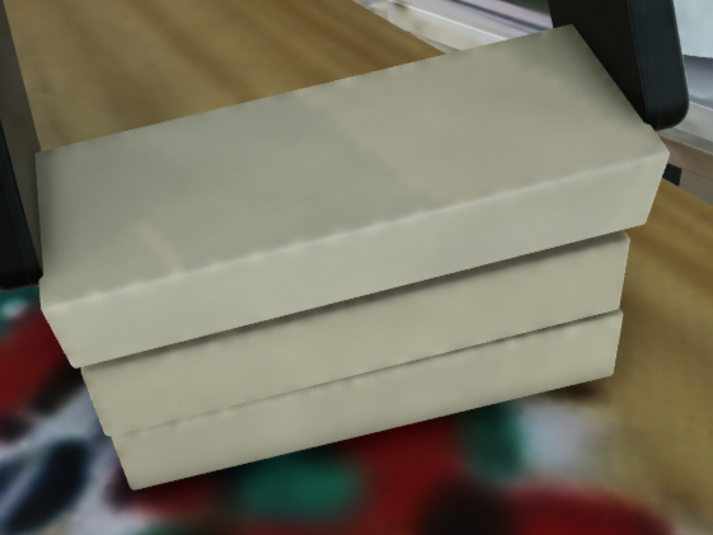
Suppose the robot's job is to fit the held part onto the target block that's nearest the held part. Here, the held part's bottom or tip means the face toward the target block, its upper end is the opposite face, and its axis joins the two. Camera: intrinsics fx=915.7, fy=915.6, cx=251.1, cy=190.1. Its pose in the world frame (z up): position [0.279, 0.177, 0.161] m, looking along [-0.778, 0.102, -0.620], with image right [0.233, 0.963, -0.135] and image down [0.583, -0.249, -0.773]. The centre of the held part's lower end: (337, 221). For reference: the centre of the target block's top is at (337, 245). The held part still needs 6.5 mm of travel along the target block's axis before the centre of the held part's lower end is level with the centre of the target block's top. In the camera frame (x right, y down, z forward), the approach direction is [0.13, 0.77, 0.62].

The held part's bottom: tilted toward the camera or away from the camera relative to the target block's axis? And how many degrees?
away, 11.5 deg
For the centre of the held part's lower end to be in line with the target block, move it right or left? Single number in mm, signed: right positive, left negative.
-0.3
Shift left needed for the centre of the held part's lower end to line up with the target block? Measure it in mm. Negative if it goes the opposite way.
0.3
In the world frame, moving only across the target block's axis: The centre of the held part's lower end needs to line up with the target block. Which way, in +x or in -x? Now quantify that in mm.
-x, 2.4 mm
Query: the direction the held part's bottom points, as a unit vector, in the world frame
[-0.20, 0.03, -0.98]
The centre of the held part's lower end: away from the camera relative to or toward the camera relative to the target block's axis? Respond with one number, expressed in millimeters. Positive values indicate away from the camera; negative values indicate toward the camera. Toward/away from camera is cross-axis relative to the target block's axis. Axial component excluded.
-2.4
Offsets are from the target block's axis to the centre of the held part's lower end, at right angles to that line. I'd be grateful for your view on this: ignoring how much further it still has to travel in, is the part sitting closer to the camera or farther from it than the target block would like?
closer
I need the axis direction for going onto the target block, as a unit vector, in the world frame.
[0.00, 0.00, -1.00]
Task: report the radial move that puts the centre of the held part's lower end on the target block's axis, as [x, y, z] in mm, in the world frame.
[-2.4, 0.3, 0.0]
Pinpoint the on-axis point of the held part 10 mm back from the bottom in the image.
(334, 173)
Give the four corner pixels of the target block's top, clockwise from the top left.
(69, 251), (552, 138), (636, 239), (77, 376)
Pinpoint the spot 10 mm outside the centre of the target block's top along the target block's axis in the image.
(332, 191)
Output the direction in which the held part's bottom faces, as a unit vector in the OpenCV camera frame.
[0.12, 0.63, 0.76]
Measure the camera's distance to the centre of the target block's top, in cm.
13.0 cm
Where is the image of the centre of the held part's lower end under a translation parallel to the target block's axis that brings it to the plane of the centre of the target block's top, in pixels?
(341, 257)
